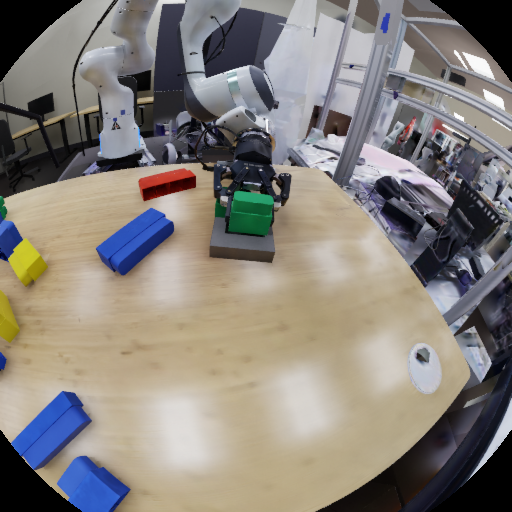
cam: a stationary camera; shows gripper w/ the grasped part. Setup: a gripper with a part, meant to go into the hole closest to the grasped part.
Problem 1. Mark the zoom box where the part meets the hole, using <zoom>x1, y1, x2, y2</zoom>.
<zoom>200, 170, 300, 270</zoom>
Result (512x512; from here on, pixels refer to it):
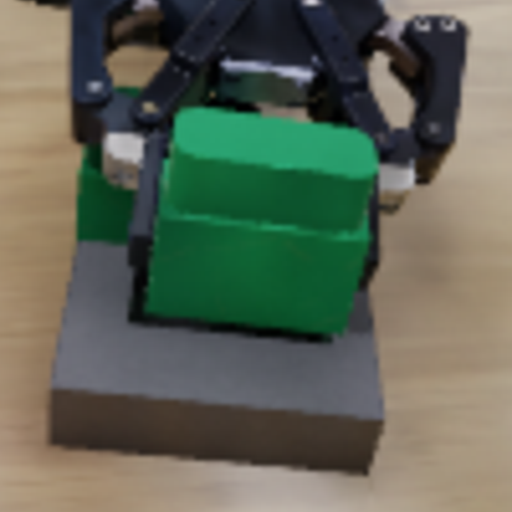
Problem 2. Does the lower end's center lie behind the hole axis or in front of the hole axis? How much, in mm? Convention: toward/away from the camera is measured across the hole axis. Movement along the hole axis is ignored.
Hard to tell from this view: probably between 1.0 mm in front and 11.0 mm behind. A closer look or another angle would help.
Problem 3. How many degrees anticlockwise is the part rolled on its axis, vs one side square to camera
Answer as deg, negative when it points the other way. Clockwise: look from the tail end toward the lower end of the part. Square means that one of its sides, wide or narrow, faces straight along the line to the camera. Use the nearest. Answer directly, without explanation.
+7
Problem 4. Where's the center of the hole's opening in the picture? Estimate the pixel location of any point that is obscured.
(231, 300)
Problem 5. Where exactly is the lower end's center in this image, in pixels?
(245, 293)
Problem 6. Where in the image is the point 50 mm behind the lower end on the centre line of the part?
(271, 163)
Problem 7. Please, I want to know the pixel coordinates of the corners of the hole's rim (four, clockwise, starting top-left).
(135, 259), (327, 280), (332, 345), (127, 324)
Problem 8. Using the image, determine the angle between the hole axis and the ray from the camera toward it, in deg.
51 deg
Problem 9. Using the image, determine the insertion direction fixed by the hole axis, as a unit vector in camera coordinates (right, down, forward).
[-0.16, 0.68, 0.71]
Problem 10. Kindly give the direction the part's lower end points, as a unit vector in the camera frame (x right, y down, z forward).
[-0.17, 0.68, 0.71]
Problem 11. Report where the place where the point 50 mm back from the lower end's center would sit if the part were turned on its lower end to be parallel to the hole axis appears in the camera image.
(269, 163)
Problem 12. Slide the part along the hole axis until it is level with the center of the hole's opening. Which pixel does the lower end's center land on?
(244, 300)
